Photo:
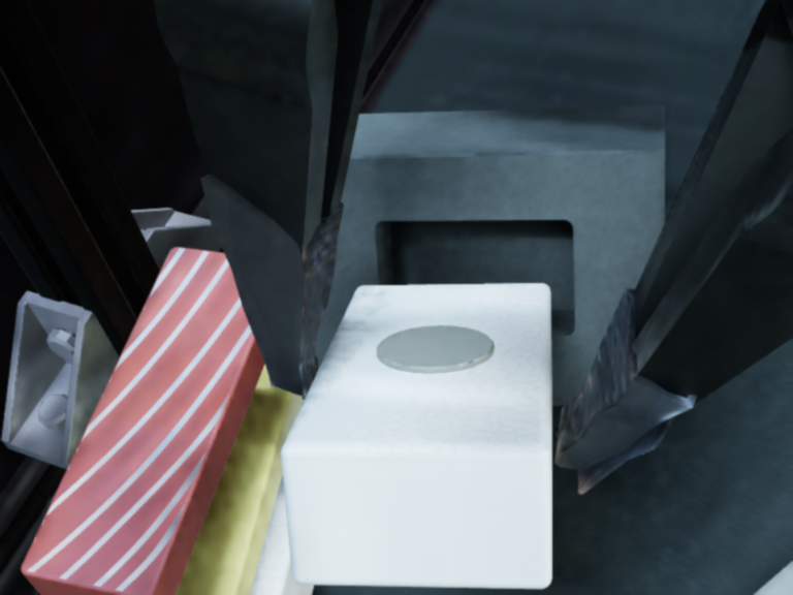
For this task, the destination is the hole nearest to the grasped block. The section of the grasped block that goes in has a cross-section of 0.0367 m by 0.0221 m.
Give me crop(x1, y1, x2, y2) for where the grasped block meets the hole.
crop(230, 145, 680, 595)
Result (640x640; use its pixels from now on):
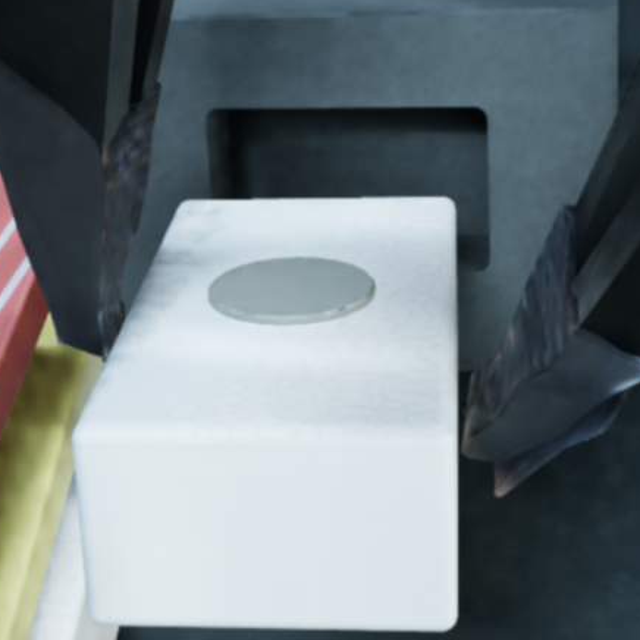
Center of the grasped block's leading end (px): x=318, y=273
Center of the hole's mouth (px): x=347, y=190
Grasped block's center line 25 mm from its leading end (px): x=303, y=347
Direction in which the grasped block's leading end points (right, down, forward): [0.12, -0.33, 0.94]
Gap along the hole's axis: 6.9 mm
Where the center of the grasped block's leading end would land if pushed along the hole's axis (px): x=326, y=254
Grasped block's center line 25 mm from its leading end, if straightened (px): x=286, y=352
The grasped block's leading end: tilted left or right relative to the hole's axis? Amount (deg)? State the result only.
4° left
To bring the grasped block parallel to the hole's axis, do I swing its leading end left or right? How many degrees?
4° right
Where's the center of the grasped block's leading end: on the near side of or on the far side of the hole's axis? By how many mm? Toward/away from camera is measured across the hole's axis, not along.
9.9 mm to the far side
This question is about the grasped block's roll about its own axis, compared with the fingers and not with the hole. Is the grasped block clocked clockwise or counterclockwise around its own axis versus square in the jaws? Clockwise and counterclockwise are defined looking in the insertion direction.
Counterclockwise
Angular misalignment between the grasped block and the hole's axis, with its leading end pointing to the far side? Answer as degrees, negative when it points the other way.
4
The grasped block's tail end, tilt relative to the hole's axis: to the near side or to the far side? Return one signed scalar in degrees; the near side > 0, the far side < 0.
4
